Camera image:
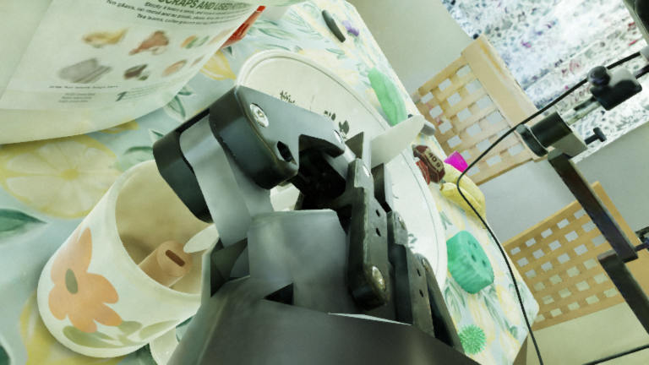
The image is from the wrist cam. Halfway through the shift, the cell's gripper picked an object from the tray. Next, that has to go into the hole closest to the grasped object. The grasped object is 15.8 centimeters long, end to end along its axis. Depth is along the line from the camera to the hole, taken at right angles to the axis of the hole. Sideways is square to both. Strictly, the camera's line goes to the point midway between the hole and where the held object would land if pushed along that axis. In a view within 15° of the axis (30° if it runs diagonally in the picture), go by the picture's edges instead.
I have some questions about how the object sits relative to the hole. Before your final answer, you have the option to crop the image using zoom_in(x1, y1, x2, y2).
zoom_in(140, 190, 240, 290)
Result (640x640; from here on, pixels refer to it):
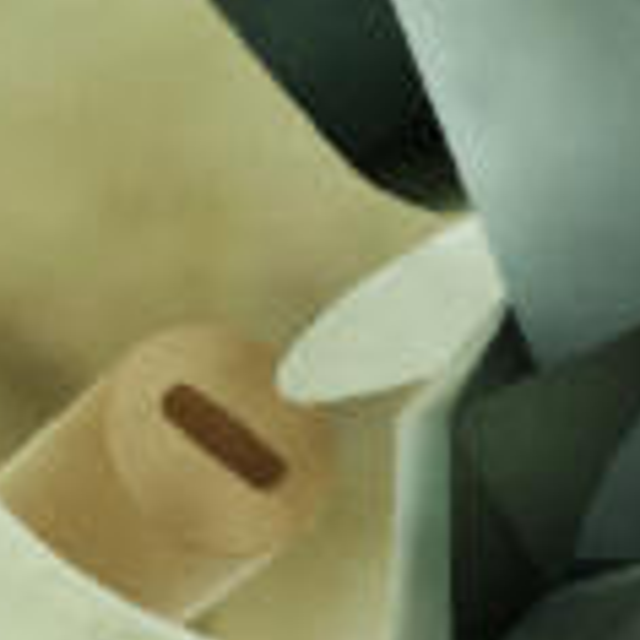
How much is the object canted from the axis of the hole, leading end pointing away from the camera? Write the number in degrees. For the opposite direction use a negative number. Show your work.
If it were straight, the object would be seen about 39° from end-on
It's seen about 45° from end-on
Its back end leans 45 - 39 = 6° away from the camera, so its leading end points towards the camera
Answer: -6
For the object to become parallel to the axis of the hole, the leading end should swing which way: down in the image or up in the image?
down
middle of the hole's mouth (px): (223, 437)
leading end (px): (282, 388)
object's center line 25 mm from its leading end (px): (472, 290)
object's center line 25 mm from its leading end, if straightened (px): (429, 267)
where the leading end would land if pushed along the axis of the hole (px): (226, 434)
